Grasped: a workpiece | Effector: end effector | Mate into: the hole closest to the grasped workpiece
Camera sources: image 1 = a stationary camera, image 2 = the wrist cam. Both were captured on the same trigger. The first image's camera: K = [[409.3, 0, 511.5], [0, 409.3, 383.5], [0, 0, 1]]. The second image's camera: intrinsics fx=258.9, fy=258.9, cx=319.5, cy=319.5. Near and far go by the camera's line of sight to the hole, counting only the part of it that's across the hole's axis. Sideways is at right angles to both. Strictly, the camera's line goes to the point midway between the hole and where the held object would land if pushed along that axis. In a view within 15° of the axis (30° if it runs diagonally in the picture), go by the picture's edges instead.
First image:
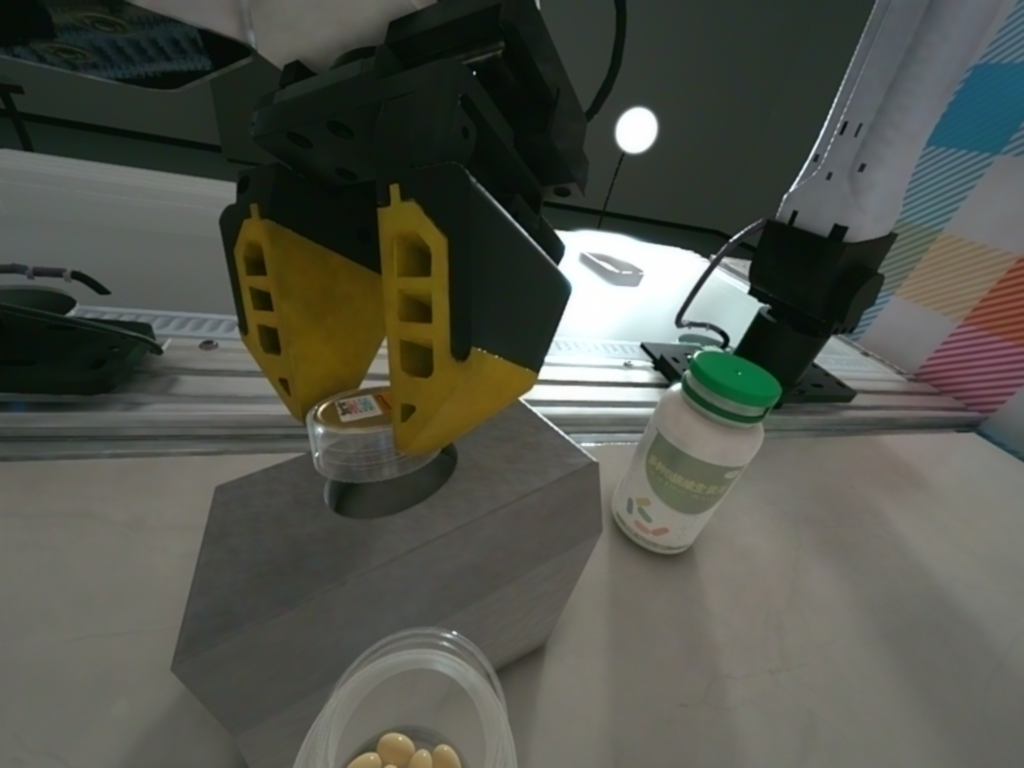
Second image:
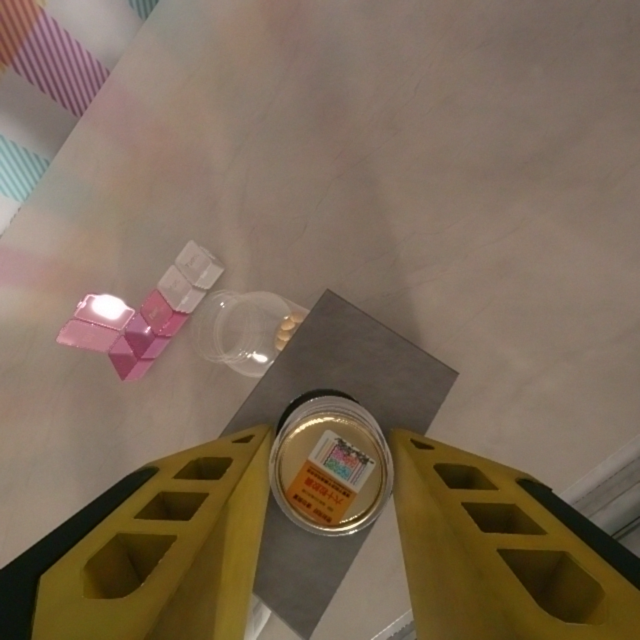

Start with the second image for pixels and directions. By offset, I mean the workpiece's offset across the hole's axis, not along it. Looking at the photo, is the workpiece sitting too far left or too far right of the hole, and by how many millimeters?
Too far right, 2.4 mm
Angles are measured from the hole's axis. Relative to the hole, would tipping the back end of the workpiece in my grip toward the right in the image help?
Yes
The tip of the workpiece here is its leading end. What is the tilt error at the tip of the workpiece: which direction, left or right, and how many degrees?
Right, 2.3°
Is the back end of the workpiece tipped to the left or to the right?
left
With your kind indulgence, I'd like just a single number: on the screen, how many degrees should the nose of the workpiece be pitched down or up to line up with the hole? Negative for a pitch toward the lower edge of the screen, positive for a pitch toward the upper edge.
-10.4°
